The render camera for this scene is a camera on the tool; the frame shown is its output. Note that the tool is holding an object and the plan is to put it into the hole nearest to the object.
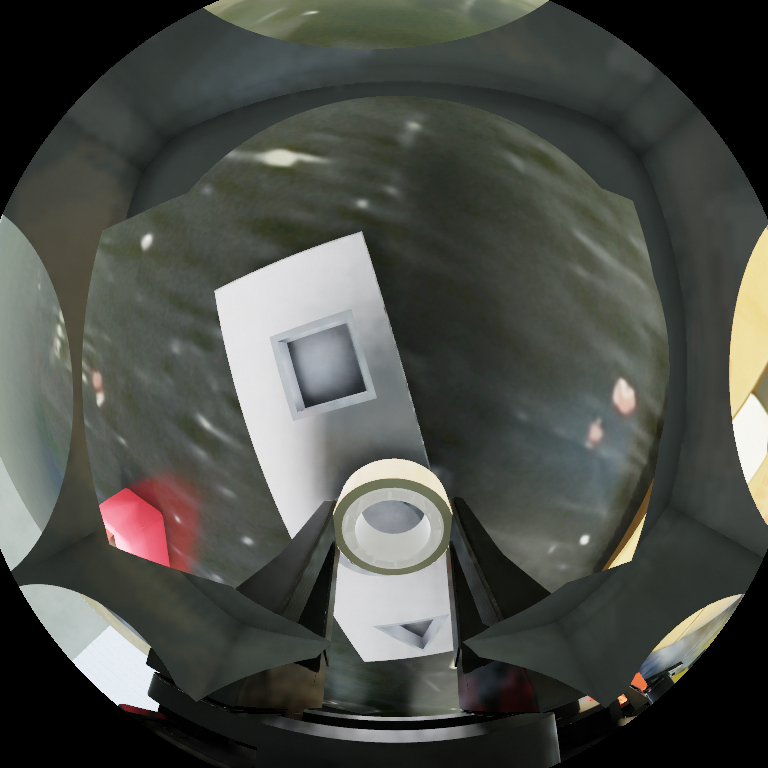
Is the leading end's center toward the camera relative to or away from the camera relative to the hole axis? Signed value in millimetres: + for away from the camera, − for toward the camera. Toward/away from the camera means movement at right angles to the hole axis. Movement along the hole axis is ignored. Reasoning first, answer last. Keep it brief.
Leading end at (393, 507), hole at (376, 536)
Gap along the axis ≈ 9.8 mm
Pushed straight in, it lands at (394, 496)
Its miss has a component of 41.1 px toward the camera
Scale that way ≈ 1.9 px/mm
Offset = 41.1 / 1.9 = 21.6 mm
Answer: -21.6
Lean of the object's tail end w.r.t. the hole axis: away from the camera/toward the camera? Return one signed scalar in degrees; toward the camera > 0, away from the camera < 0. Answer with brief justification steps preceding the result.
If it were straight, the object would be seen about 29° from end-on
It's seen about 30° from end-on
Its tail end leans 30 - 29 = 1° away from the camera, so its leading end points toward the camera
Answer: -1
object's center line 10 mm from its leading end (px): (393, 521)
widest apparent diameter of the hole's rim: 95 px
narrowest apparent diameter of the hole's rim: 74 px
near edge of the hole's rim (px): (380, 495)
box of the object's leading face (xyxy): [340, 458, 447, 549]
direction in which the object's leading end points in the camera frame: [0.04, -0.09, 1.00]
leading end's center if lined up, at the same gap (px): (374, 548)
